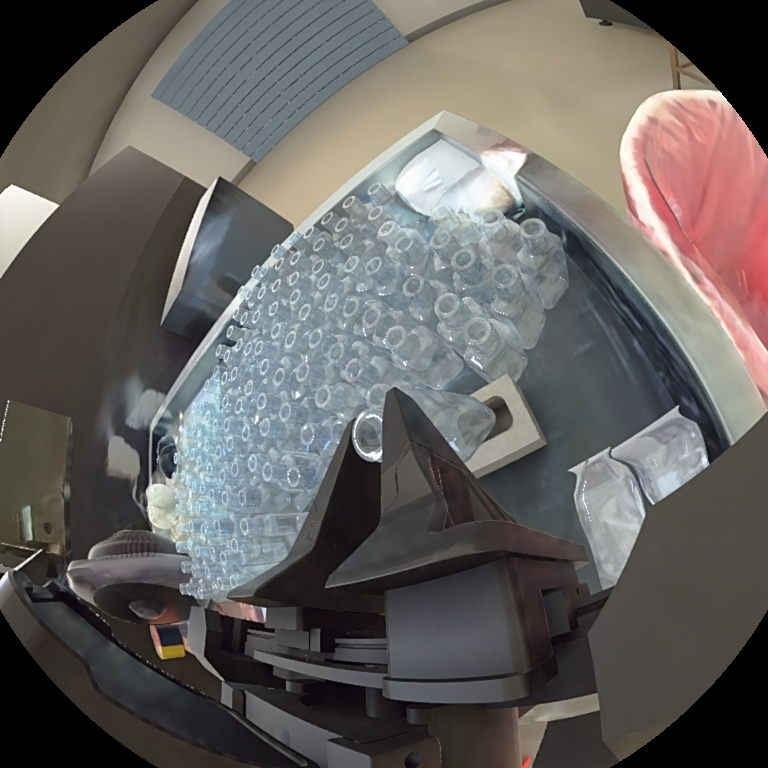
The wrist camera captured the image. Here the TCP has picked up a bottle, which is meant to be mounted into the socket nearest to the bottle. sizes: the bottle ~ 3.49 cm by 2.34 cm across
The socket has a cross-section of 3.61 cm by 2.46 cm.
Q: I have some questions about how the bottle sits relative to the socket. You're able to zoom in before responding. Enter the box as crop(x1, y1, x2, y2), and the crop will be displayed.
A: crop(320, 330, 560, 570)
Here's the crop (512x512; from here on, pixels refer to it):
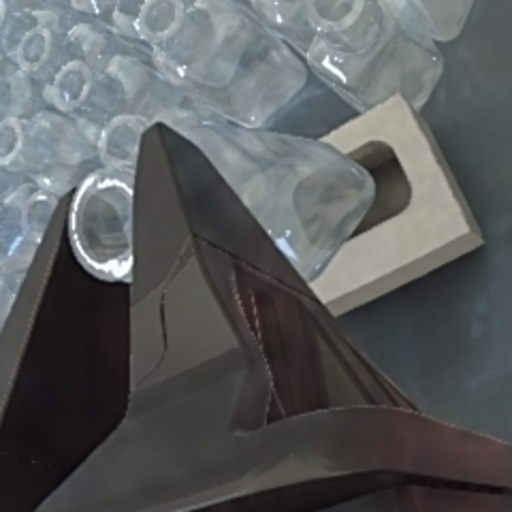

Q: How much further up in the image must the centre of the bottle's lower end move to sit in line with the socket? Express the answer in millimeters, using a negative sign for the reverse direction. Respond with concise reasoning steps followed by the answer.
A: Leading end at (316, 213), socket at (350, 195)
Gap along the axis ≈ 30.3 mm
Pushed straight in, it lands at (350, 224)
Its miss has a component of 27.5 px down in the image
Scale that way ≈ 3.33 px/mm
Offset = 27.5 / 3.33 = 8.3 mm
Answer: 8.3

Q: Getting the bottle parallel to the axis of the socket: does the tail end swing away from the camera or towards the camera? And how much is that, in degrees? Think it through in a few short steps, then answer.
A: Leading end at (316, 213)
50 mm back along its center line: (214, 219)
If it were straight, that would be at (227, 183)
The difference has a component of 0.3 px away from the camera
At about 4.52 px/mm, that's 0.3 / 4.52 = 0.1 mm
Its tail end leans asin(0.1 / 50) = 0° that way
Answer: 0 degrees

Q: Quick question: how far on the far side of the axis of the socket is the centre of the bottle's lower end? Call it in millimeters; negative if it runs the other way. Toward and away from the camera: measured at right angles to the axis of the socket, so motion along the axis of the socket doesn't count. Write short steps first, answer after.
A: Leading end at (316, 213), socket at (350, 195)
Gap along the axis ≈ 30.3 mm
Pushed straight in, it lands at (350, 224)
Its miss has a component of 10.2 px towards the camera
Scale that way ≈ 3.1 px/mm
Offset = 10.2 / 3.1 = 3.3 mm
Answer: -3.3

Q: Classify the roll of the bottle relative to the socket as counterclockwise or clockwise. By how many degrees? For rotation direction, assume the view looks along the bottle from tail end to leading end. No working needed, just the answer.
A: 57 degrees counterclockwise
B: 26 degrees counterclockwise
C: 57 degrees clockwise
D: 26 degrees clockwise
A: B

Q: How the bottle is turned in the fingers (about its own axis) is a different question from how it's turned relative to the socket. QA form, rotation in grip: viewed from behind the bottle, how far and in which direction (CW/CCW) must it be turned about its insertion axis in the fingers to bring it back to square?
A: 23° CW

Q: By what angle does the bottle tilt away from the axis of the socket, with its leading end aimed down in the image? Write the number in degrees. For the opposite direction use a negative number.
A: -9

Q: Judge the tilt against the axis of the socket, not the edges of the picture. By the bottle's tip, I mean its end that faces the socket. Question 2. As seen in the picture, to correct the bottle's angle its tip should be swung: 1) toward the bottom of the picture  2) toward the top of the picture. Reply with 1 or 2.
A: 1

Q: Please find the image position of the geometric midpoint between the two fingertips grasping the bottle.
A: (129, 174)

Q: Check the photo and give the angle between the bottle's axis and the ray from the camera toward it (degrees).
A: 23 degrees

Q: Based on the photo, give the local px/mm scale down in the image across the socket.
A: 3.3

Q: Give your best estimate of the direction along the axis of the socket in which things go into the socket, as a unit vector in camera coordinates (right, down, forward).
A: [0.58, 0.24, 0.78]

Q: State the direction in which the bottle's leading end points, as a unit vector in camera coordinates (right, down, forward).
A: [0.63, 0.10, 0.77]

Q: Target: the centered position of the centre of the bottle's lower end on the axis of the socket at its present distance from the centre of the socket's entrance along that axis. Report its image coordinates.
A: (317, 179)
